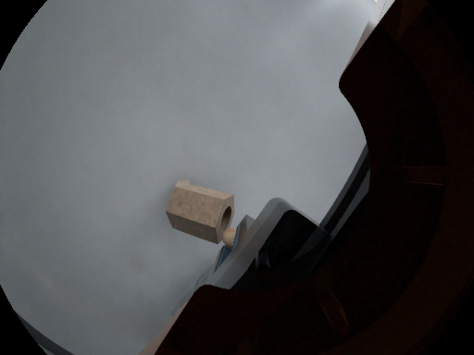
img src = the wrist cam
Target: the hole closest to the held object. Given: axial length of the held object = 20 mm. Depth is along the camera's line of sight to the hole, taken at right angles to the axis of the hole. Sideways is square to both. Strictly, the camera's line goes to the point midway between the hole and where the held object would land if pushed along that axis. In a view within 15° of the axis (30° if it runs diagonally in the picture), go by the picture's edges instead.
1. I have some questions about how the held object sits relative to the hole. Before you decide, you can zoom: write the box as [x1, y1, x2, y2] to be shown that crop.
[180, 170, 290, 280]
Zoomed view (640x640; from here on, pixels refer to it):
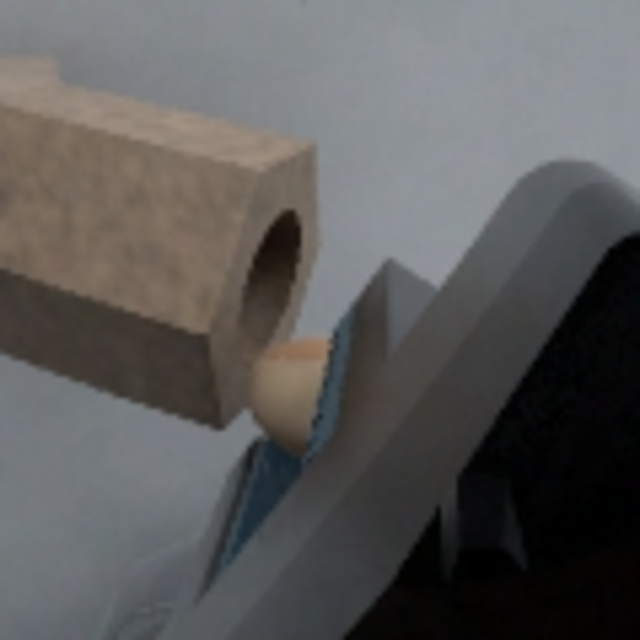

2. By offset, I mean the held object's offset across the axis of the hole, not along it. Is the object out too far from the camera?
No

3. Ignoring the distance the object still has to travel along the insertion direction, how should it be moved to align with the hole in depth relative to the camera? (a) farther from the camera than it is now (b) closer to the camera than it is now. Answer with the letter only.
a

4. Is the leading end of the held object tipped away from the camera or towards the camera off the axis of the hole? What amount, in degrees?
Away, 2 degrees
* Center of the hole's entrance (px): (271, 284)
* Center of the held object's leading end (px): (251, 376)
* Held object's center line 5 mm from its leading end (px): (296, 390)
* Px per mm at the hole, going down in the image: 9.0
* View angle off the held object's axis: 71 degrees
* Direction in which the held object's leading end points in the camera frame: [-0.93, -0.18, 0.33]
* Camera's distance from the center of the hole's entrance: 11.5 cm
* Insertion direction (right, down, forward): [-0.94, -0.18, 0.29]
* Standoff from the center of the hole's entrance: 3 mm
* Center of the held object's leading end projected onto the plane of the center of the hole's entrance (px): (224, 368)
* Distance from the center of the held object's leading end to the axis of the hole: 12 mm
